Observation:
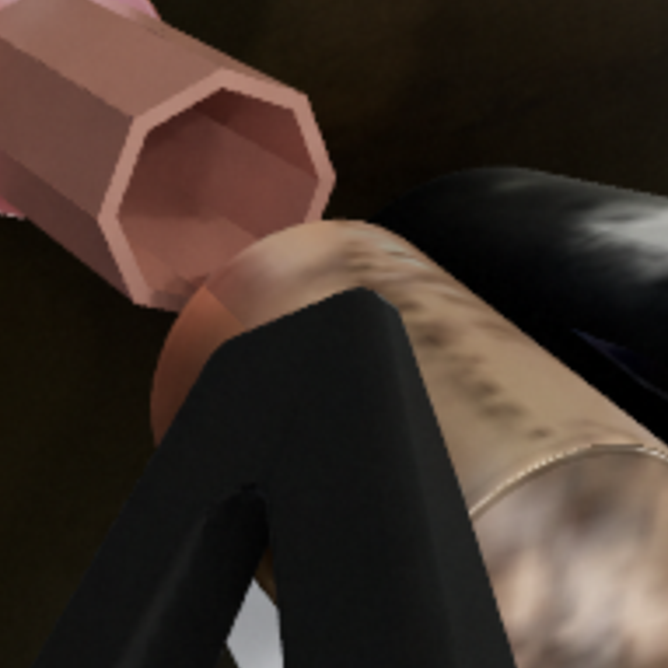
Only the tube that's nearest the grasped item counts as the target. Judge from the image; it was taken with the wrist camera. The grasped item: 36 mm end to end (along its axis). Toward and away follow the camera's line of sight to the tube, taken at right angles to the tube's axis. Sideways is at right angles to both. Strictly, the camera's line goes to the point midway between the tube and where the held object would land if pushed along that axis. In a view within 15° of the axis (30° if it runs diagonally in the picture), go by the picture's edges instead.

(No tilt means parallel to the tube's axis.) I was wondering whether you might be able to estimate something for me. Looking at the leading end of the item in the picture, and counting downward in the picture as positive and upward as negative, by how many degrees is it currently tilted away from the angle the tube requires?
-5.2°

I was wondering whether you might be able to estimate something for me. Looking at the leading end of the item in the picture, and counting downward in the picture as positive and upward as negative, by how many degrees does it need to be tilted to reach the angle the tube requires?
+5.2°

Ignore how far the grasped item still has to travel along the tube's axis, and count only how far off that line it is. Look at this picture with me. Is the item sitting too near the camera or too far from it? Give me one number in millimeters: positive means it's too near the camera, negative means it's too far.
-11 mm

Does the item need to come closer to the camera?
Yes.

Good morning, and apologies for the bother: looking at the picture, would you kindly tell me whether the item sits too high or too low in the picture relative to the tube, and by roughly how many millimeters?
Too low, by 7 mm

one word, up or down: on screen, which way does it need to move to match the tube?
up

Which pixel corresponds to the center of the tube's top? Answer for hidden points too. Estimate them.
[221, 197]

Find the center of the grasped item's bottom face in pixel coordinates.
[301, 369]

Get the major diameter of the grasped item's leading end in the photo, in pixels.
334

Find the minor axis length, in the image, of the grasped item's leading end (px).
254

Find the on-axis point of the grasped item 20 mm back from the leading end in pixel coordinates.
[432, 498]

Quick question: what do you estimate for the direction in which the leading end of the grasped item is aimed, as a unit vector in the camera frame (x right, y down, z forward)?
[-0.50, -0.36, 0.79]

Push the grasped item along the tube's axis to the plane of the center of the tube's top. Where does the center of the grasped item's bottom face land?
[259, 338]

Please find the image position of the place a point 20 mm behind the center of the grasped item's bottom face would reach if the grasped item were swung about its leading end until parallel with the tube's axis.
[447, 476]
